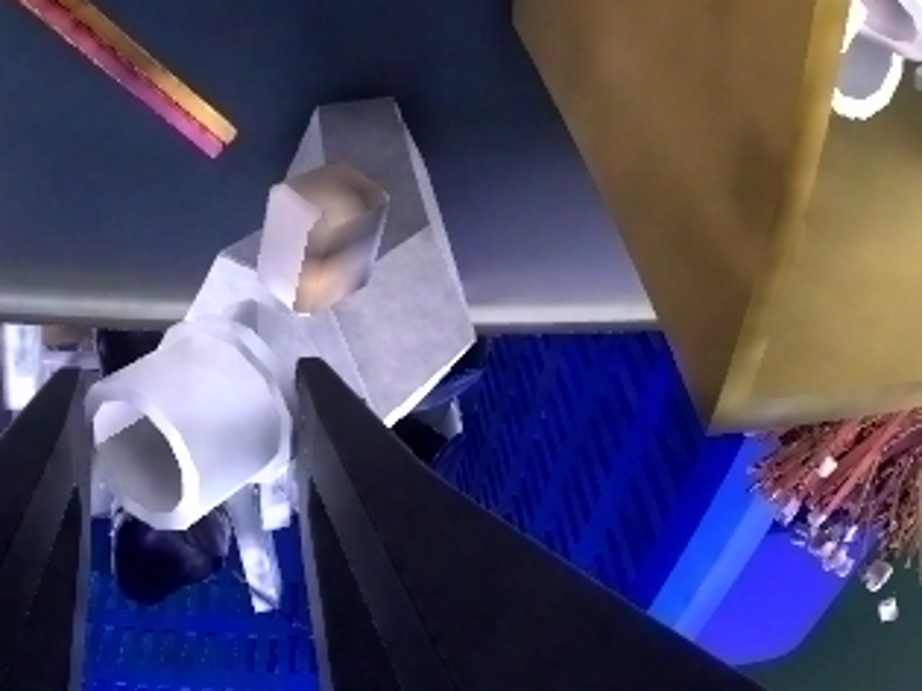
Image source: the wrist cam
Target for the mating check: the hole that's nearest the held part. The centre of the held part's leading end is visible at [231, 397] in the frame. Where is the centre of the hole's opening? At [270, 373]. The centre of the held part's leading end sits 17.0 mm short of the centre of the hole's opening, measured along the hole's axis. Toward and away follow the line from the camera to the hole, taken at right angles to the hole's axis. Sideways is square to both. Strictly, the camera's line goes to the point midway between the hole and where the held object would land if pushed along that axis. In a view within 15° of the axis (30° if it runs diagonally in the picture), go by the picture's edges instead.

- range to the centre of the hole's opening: 14.3 cm
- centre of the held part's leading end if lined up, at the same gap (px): [190, 427]
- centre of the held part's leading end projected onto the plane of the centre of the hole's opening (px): [314, 340]
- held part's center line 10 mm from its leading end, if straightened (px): [175, 434]
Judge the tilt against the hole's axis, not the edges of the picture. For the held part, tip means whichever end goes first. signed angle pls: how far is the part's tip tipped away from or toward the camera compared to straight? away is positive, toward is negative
+5°
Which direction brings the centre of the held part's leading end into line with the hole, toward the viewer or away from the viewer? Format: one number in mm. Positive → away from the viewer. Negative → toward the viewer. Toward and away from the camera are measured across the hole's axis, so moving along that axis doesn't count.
13
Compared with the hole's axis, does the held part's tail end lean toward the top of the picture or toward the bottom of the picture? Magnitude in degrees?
0°
